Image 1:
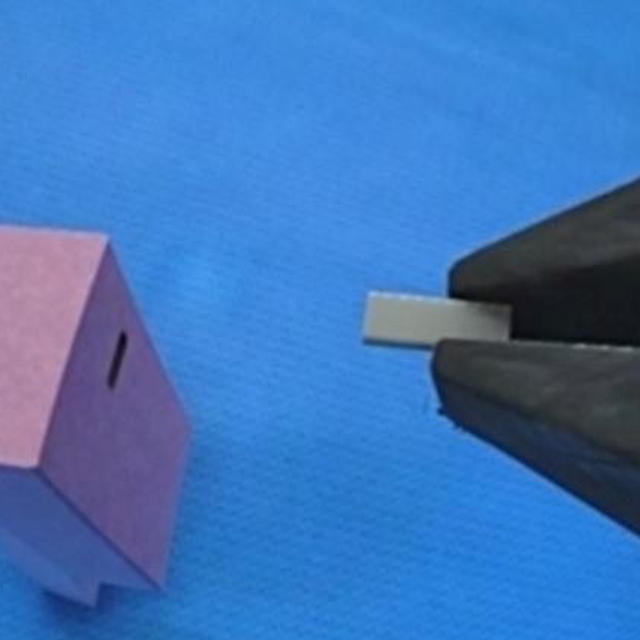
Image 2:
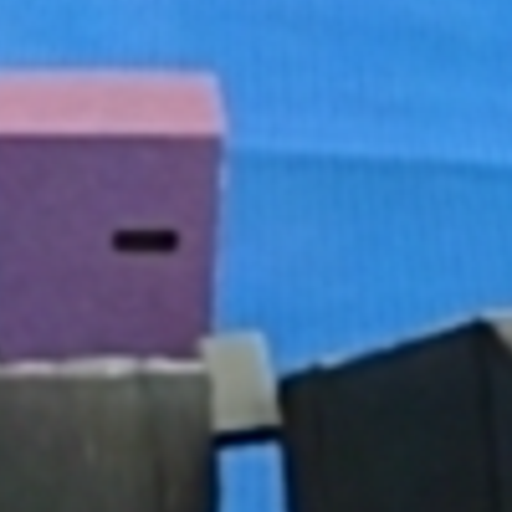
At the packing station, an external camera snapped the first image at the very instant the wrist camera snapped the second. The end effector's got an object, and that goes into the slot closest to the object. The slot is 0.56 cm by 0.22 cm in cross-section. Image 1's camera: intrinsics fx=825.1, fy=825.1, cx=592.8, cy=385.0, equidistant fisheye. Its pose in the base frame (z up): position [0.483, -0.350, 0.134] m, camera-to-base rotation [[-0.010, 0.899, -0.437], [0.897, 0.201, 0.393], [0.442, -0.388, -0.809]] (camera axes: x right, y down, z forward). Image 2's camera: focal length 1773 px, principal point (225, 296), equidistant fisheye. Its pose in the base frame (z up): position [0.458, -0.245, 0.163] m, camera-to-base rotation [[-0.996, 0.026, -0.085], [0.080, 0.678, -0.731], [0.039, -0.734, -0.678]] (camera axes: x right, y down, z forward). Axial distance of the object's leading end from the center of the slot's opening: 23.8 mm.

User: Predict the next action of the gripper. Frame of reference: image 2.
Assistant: Turn the object 8° clockwise, as seen from its rear end. Shift the object 6 mm to the left and 3 mm away from the viewer. Then push it straight in.
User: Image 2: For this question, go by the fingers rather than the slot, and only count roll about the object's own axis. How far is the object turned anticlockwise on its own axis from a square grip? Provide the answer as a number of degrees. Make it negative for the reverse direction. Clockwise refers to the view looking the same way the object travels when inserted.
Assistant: 0
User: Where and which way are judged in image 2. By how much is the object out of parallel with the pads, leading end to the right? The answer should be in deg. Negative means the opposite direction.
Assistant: -6
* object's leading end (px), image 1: (366, 318)
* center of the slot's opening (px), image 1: (117, 360)
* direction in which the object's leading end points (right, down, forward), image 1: [-0.98, -0.09, -0.18]
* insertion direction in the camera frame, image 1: [-0.97, -0.11, -0.20]
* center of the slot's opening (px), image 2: (145, 241)
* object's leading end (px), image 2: (229, 344)
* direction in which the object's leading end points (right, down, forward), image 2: [-0.09, -0.47, 0.87]
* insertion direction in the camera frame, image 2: [-0.09, -0.50, 0.86]
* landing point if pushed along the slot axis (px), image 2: (205, 204)
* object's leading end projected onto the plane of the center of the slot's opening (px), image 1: (122, 292)
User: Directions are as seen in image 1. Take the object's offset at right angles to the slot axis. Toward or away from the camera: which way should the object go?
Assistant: Away from the camera
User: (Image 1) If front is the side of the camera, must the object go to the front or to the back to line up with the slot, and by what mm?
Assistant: To the back, 1 mm.
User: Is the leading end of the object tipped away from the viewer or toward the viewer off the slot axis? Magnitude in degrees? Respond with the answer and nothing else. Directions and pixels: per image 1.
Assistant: 1° away
